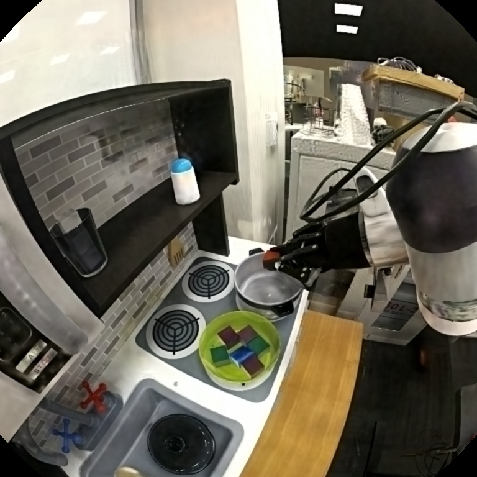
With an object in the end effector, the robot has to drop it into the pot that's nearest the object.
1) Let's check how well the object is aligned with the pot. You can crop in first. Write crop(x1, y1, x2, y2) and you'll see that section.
crop(200, 210, 340, 350)
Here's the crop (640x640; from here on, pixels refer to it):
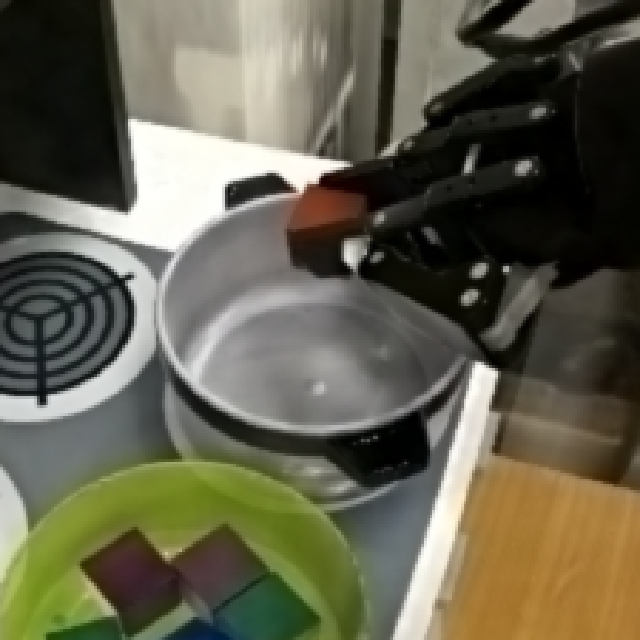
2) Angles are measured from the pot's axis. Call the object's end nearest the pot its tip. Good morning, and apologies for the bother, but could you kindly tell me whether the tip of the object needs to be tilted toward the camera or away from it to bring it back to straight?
Toward
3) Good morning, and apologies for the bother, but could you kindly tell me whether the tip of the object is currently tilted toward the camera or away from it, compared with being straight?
Away
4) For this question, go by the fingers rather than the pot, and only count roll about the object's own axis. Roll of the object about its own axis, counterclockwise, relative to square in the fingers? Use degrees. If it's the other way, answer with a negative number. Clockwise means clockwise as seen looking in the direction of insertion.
0
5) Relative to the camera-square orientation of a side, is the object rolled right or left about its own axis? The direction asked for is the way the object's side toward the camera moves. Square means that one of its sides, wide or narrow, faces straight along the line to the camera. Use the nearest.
left
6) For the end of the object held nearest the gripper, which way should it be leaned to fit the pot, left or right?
right
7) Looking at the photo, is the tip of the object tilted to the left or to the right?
To the right.
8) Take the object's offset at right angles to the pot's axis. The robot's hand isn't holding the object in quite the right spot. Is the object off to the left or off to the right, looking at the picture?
It's off to the right.
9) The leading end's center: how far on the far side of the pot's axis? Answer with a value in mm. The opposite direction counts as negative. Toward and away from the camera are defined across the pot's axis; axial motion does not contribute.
22.6
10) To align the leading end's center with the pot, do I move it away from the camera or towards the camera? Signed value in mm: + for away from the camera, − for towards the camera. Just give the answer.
-22.6
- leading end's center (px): (330, 250)
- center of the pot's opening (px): (316, 297)
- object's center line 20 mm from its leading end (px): (327, 219)
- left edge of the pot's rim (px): (163, 291)
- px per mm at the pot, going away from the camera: 1.9
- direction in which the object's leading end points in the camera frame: [0.19, 0.69, 0.70]
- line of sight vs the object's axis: 37 degrees
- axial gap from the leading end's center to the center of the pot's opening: 3.4 mm
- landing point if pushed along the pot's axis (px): (330, 256)
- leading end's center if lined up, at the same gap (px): (316, 291)
